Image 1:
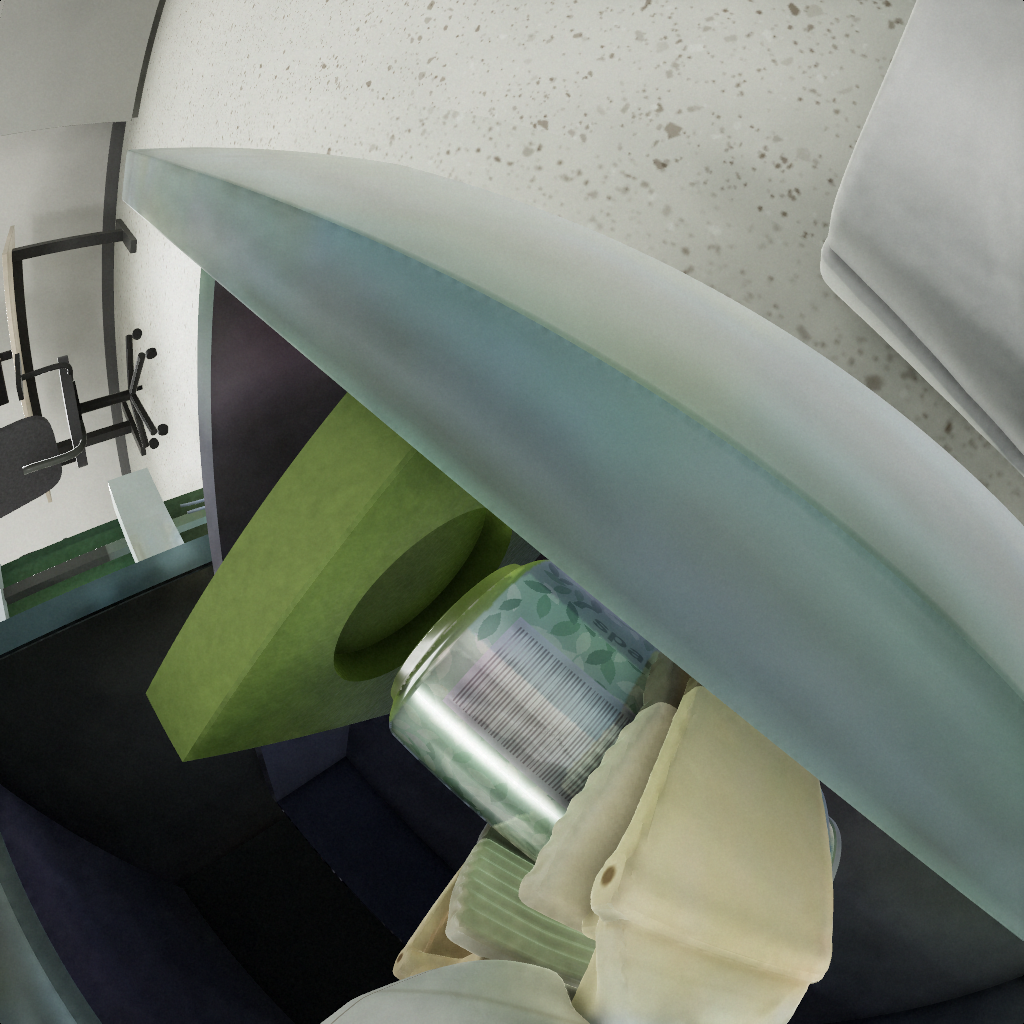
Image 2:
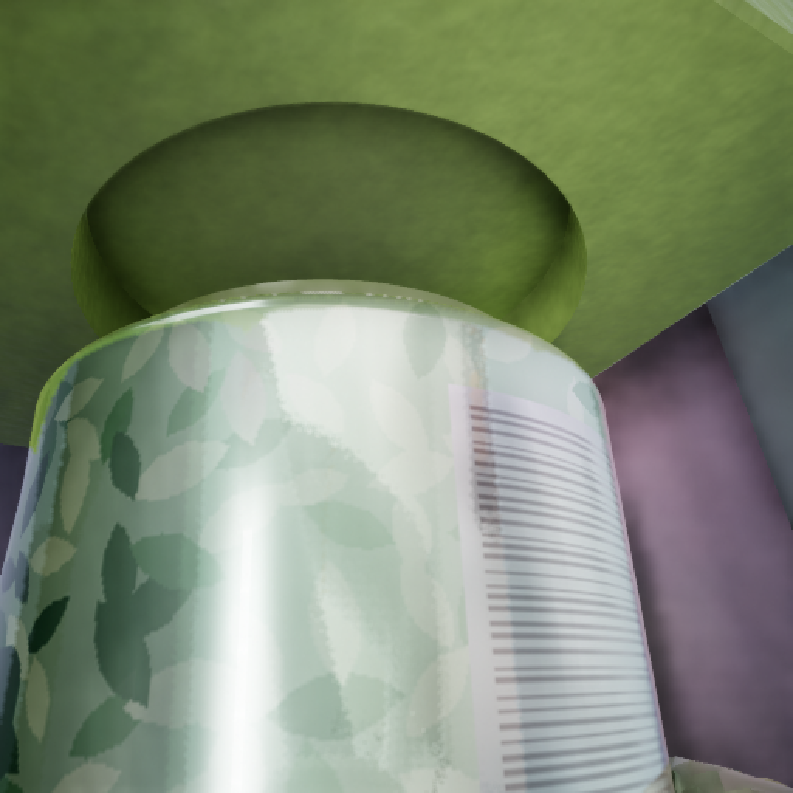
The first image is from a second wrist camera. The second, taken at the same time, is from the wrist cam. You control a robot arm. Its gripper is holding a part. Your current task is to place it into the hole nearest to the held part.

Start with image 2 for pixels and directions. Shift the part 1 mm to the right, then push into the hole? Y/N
No. Swing the part's rear end 4° nearer to the camera, pivoting on its leading end. Then make that move, and push it straight in.
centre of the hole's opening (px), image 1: [429, 600]
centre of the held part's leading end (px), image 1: [456, 632]
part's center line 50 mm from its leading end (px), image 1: [592, 752]
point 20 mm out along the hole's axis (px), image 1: [478, 649]
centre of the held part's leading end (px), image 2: [331, 389]
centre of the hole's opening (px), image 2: [338, 314]
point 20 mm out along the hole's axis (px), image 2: [342, 446]
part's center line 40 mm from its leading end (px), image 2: [331, 738]
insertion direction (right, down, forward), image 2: [-0.07, -0.87, 0.48]
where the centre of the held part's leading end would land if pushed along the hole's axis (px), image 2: [329, 314]
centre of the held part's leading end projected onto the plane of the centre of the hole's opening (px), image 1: [427, 603]
